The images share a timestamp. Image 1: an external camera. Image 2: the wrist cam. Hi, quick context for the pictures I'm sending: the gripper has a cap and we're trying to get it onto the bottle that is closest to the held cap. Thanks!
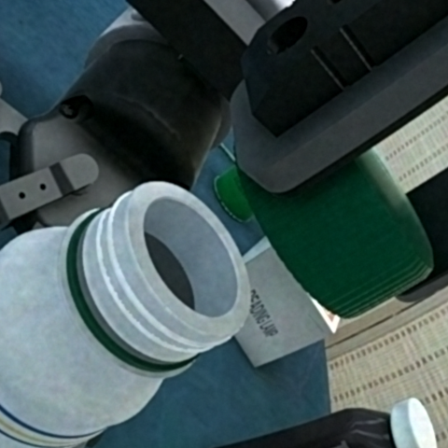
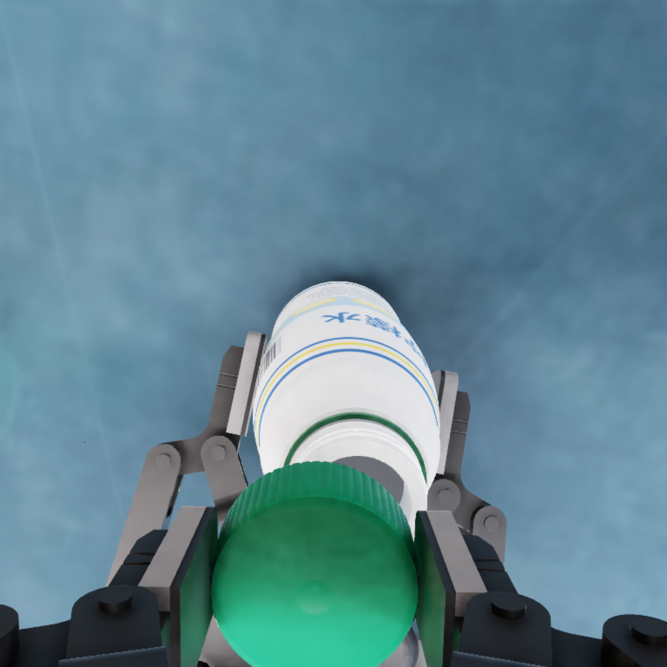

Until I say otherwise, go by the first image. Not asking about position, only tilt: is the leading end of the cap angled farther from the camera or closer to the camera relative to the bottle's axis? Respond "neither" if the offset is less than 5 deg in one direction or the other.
neither
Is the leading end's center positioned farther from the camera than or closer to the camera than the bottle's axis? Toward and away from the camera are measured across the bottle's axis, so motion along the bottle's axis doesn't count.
Farther
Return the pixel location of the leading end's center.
(305, 219)
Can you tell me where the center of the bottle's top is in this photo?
(195, 254)
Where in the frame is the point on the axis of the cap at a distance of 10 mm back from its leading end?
(348, 190)
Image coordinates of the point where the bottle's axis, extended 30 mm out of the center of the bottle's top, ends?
(325, 167)
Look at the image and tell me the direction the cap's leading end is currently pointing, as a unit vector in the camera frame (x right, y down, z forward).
[-0.72, 0.56, 0.40]
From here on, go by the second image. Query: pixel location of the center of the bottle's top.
(356, 507)
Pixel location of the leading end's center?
(315, 552)
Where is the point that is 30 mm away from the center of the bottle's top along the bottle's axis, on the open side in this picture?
(364, 570)
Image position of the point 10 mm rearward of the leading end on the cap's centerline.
(315, 576)
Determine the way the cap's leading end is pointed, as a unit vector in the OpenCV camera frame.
[-0.01, -0.19, 0.98]
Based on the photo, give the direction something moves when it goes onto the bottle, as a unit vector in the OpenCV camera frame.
[-0.02, -0.19, 0.98]
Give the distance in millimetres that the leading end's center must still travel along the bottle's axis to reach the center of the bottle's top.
19.5 mm
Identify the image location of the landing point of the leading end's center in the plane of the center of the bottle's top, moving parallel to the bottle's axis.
(316, 513)
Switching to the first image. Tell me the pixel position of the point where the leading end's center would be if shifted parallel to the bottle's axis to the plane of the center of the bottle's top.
(228, 266)
